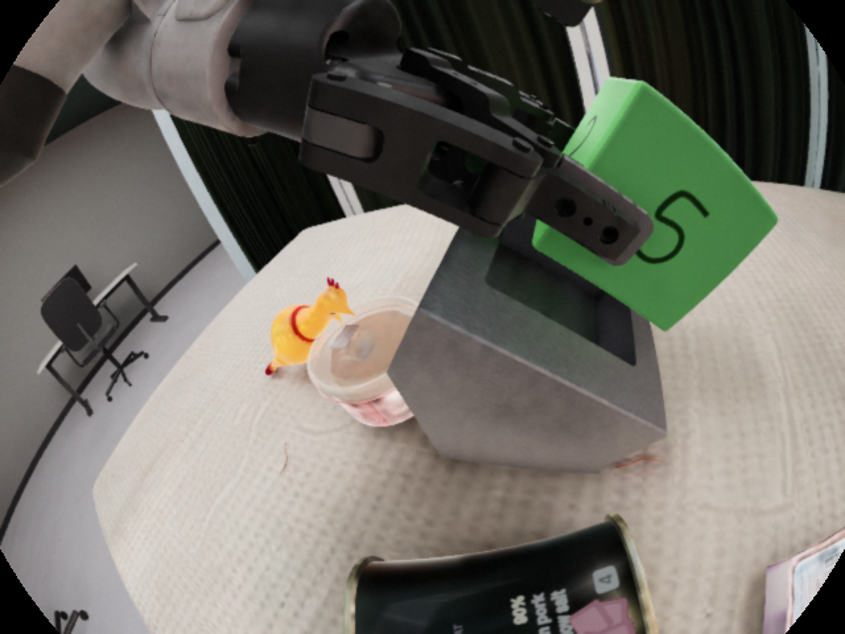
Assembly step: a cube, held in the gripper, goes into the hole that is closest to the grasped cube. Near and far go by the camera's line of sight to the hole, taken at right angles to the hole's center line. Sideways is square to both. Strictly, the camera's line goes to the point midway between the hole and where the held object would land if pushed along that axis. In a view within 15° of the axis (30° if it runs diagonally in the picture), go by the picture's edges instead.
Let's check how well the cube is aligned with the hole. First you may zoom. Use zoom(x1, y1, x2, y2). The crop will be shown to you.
zoom(340, 50, 750, 460)
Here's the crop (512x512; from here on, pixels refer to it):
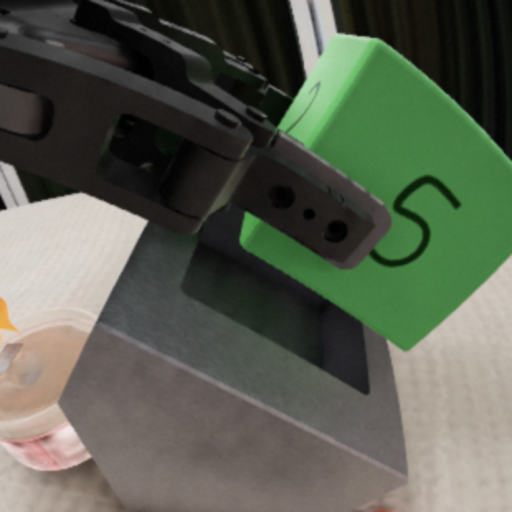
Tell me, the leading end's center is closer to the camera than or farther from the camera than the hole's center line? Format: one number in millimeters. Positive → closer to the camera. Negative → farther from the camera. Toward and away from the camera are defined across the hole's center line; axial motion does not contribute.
-10
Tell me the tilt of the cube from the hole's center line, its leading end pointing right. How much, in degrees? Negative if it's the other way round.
-1
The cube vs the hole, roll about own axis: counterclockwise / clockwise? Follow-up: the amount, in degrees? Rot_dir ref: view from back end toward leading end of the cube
counterclockwise, 1°
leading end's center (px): (326, 248)
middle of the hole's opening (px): (290, 281)
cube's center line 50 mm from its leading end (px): (408, 144)
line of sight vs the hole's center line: 63°
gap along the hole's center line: 16 mm
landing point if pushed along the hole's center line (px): (303, 277)
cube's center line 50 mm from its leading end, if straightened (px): (407, 143)
